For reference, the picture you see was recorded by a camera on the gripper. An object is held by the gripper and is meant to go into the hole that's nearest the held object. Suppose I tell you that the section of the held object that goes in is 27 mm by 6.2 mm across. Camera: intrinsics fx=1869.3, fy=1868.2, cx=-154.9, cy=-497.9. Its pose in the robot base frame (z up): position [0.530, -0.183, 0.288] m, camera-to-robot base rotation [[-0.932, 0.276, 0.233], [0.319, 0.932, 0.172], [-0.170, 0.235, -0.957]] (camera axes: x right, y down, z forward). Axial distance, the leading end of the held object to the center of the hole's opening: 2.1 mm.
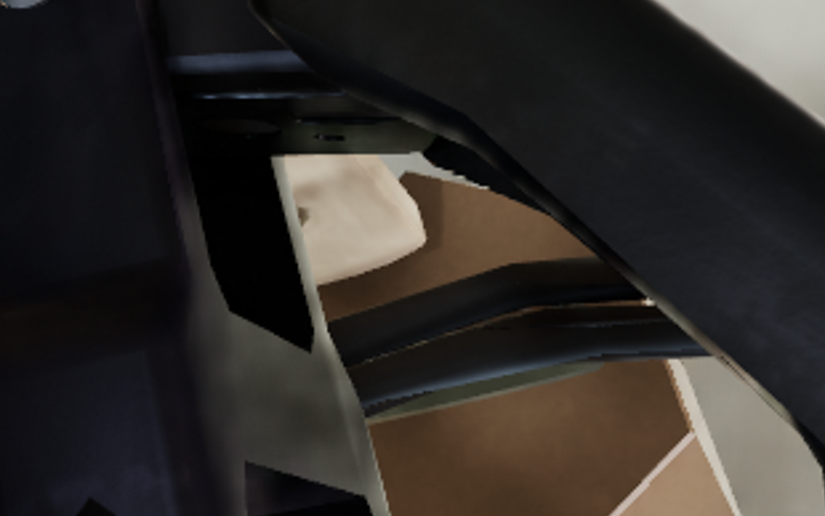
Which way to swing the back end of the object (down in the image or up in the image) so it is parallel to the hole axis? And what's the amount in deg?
2° up
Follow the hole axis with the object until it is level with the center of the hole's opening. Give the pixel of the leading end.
[332, 269]
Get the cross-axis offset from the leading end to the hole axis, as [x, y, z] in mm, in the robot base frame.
[-13.1, 6.4, 13.6]
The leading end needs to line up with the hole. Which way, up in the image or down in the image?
Down
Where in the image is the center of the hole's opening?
[464, 365]
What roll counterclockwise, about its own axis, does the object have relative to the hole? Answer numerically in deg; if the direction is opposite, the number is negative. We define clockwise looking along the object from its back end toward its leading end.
-1
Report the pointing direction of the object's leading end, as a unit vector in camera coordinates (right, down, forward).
[0.49, 0.62, 0.61]
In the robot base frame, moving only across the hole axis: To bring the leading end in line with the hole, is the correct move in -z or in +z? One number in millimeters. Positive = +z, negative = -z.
14
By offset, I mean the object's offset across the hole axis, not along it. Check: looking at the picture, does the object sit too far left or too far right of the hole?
Too far left
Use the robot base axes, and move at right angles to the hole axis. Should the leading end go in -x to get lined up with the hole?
Yes
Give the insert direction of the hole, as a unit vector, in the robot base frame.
[-0.09, 0.86, -0.50]
